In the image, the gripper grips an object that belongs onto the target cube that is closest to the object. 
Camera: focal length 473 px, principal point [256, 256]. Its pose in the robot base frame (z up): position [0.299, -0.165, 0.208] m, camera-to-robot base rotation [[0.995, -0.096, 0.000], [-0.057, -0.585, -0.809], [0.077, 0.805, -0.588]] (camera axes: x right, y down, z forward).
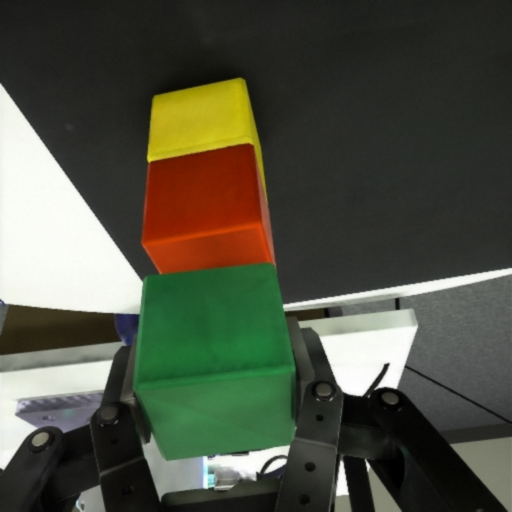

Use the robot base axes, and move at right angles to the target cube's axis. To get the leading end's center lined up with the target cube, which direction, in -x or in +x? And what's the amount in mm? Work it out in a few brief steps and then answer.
Move right ≈ 0.0 mm, along [0.99, -0.11, 0.00]
Move away from the camera ≈ -0.4 mm, along [-0.11, -0.99, 0.00]
x: 0.0 × 0.99 + -0.4 × -0.11 = 0.0 mm
Answer: 0.0 mm
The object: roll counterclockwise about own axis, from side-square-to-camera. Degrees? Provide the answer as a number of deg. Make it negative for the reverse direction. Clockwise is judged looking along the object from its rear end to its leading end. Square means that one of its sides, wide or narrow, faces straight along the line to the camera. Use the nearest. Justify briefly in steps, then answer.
Across its leading end, its midline runs from [156, 316] to [275, 302]
Square to the camera, that would run from [155, 313] to [275, 305]
So it's rolled about 4° counterclockwise
Answer: 4
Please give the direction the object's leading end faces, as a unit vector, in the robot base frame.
[-0.04, -0.21, -0.98]
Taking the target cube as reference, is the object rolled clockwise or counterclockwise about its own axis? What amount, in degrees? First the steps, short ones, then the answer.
Across its leading end, its midline runs from [156, 316] to [275, 302]
Matched to the target cube, that would run from [158, 321] to [274, 297]
So it's rolled about 8° clockwise
Answer: 8° clockwise
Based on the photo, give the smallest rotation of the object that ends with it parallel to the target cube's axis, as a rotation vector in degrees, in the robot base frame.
[12, -2, 0]
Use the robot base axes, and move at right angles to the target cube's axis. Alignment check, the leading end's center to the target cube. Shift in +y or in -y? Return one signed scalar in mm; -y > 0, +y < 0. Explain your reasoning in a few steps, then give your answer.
Move right ≈ 0.0 mm, along [0.99, -0.11, 0.00]
Move away from the camera ≈ -0.4 mm, along [-0.11, -0.99, 0.00]
y: 0.0 × -0.11 + -0.4 × -0.99 = 0.4 mm
Answer: -0.4
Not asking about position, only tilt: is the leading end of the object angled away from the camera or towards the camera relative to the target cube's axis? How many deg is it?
12° away
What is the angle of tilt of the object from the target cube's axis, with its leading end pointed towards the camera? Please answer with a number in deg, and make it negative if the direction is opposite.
-12
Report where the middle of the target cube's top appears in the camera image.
[215, 268]
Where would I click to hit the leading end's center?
[216, 309]
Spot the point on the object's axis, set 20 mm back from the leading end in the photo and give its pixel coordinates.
[218, 348]
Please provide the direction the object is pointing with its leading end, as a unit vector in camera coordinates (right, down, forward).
[-0.10, -0.66, 0.74]
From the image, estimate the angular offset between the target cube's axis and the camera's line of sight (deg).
55
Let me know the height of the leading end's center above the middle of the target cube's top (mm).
20.2
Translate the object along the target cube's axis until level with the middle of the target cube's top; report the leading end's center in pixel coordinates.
[214, 269]
